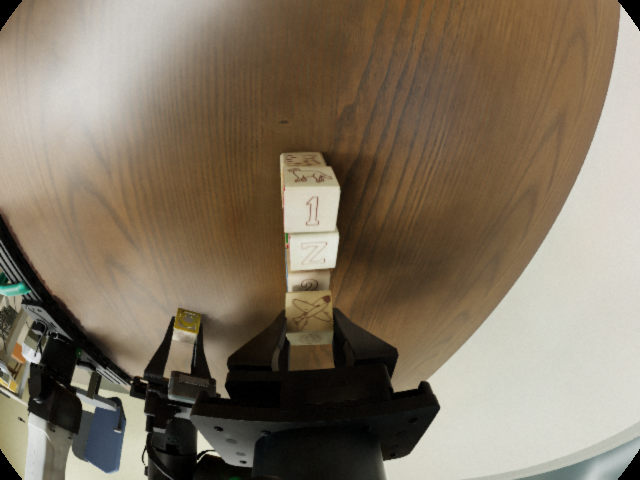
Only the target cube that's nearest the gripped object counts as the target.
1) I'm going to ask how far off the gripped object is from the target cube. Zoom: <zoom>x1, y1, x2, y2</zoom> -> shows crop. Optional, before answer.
<zoom>250, 230, 370, 350</zoom>
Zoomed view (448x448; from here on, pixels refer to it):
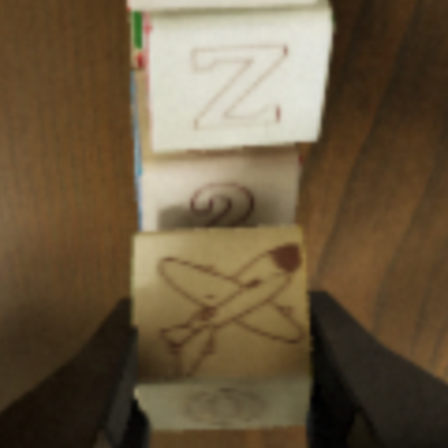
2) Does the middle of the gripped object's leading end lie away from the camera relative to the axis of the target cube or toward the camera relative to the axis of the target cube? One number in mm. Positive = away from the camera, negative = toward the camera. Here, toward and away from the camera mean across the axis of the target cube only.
6
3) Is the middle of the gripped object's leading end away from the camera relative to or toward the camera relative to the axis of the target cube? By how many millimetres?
Away, 6 mm
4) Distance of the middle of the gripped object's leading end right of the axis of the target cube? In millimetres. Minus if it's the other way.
-1
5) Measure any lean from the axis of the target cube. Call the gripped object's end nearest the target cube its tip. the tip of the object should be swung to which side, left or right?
left
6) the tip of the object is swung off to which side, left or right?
right
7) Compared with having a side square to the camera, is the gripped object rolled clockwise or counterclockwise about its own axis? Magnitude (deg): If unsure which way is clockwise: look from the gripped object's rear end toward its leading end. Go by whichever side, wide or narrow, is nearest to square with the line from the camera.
Counterclockwise, 1.7°
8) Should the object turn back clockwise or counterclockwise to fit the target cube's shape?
clockwise
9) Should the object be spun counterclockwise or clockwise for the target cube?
Clockwise
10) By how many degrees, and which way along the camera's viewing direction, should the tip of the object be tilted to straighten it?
9.7° away from the camera
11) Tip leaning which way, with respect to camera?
Toward the camera.
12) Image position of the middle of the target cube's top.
(219, 220)
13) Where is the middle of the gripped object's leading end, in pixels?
(220, 261)
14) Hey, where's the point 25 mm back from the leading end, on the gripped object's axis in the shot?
(224, 382)
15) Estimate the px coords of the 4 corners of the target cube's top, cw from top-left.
(139, 174), (304, 164), (290, 260), (142, 270)
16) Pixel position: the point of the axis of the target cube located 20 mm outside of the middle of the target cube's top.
(232, 305)
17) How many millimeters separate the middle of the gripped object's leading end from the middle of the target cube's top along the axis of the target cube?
5 mm
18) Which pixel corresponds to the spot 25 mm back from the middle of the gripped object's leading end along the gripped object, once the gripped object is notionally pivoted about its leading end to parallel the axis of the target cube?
(237, 371)
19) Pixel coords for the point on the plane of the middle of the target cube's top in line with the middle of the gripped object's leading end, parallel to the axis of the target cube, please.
(217, 240)
